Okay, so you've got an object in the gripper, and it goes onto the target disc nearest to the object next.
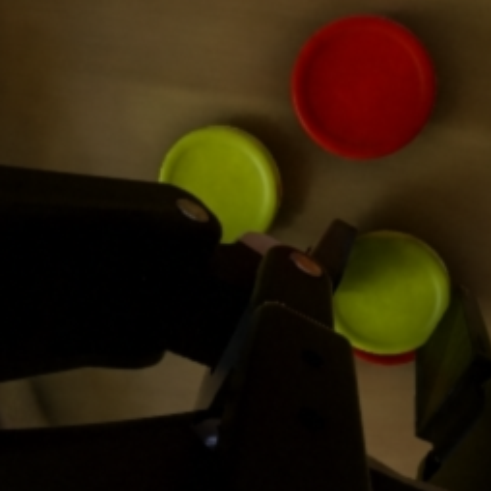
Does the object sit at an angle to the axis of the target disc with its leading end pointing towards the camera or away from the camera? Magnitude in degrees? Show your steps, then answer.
Leading end at (386,290)
10 mm back along its center line: (385,306)
If it were straight, that would be at (390,306)
The difference has a component of 0.9 px towards the camera
At about 3.88 px/mm, that's 0.9 / 3.88 = 0.2 mm
Its tail end leans asin(0.2 / 10) = 1° that way, so its leading end points away from the camera
So: away, 1°
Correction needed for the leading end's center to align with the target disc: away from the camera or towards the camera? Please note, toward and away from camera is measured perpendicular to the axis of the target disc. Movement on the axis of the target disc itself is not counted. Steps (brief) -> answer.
Leading end at (386,290), target disc at (392,315)
Gap along the axis ≈ 2.5 mm
Pushed straight on, it lands at (386,286)
Its miss has a component of 29.3 px towards the camera
Scale that way ≈ 3.5 px/mm
Offset = 29.3 / 3.5 = 8.4 mm
So: away
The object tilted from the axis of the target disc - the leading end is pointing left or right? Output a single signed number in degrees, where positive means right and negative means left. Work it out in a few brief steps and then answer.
Leading end at (386,290)
10 mm back along its center line: (385,306)
If it were straight, that would be at (390,306)
The difference has a component of 4.7 px left
At about 4.3 px/mm, that's 4.7 / 4.3 = 1.1 mm
Its tail end leans asin(1.1 / 10) = 6° that way, so its leading end points right
So: +6
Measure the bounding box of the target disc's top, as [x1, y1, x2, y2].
[331, 258, 452, 367]
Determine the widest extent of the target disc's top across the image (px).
120 px
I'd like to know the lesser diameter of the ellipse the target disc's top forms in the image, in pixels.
107 px
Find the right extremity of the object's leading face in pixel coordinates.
(449,279)
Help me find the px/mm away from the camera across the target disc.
3.4
